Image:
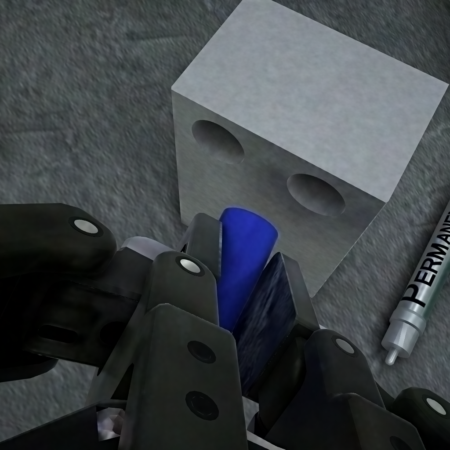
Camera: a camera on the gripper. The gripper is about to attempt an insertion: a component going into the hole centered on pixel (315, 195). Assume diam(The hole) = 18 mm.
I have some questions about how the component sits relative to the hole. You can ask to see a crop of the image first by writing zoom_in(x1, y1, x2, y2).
zoom_in(200, 100, 420, 320)
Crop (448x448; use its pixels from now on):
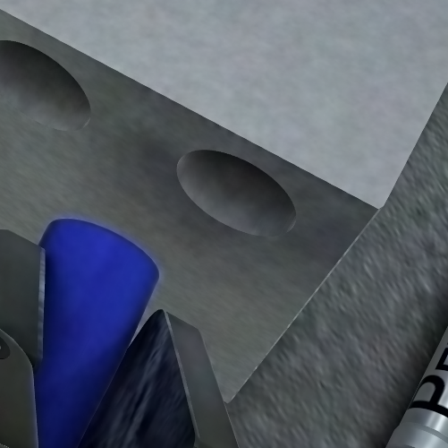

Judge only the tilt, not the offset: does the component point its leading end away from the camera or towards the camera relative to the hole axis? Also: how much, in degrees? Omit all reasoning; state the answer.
towards, 4°

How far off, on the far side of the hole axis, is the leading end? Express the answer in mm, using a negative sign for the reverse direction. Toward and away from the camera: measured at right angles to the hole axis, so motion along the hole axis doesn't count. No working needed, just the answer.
+2.6

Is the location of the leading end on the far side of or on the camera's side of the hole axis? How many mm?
far side, 2.6 mm

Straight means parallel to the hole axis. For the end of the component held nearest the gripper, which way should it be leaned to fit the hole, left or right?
left

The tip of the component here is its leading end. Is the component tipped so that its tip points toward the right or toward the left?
Its tip points toward the left.
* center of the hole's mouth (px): (235, 194)
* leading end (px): (104, 248)
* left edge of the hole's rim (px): (178, 160)
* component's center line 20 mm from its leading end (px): (40, 380)
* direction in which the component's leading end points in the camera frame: [0.43, -0.85, 0.30]
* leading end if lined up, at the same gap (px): (180, 286)
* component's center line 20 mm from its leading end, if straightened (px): (27, 370)
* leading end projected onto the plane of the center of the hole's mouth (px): (160, 160)
